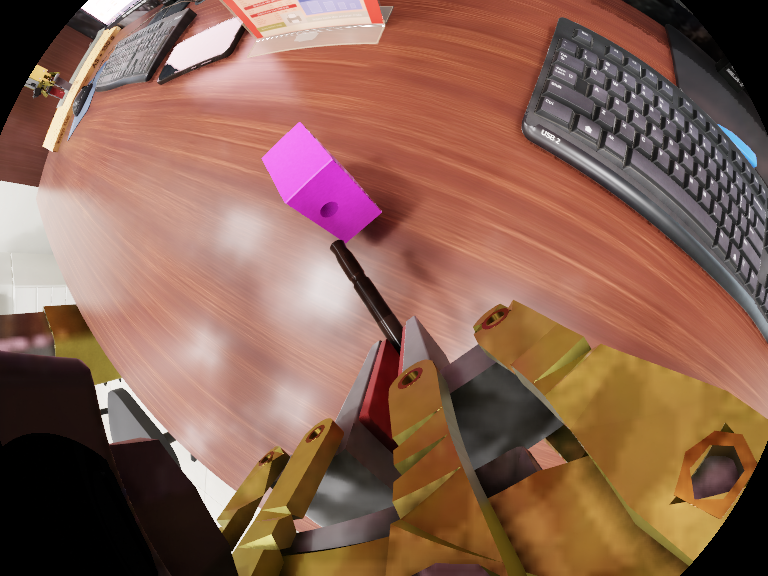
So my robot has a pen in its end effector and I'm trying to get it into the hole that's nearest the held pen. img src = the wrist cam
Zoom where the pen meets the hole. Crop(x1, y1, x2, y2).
crop(280, 180, 410, 310)
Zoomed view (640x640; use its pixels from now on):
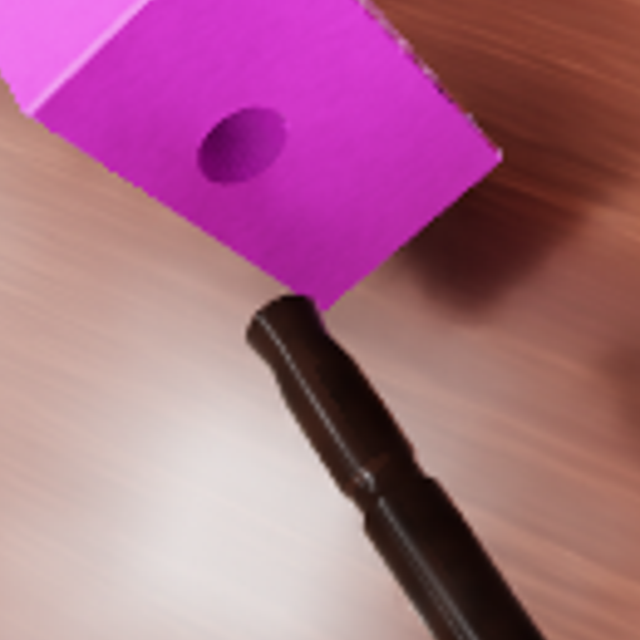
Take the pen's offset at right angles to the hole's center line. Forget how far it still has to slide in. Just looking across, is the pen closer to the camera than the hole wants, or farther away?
farther away
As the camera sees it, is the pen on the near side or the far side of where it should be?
the far side
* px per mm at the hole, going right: 9.7
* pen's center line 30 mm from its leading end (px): [435, 557]
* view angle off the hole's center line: 48 deg
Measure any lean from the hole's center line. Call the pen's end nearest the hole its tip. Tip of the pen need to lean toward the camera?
No
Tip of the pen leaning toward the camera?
Yes
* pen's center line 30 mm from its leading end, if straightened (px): [425, 546]
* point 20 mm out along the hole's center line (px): [331, 274]
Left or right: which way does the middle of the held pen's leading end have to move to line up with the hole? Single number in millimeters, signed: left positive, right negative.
-6.7
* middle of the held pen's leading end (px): [276, 316]
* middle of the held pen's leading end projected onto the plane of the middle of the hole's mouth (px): [208, 210]
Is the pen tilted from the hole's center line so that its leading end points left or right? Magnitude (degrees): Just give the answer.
0 deg
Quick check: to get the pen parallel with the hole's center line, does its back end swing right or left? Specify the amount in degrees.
0 deg
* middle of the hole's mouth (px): [243, 146]
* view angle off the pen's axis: 62 deg
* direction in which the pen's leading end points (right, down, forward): [-0.55, -0.79, 0.27]
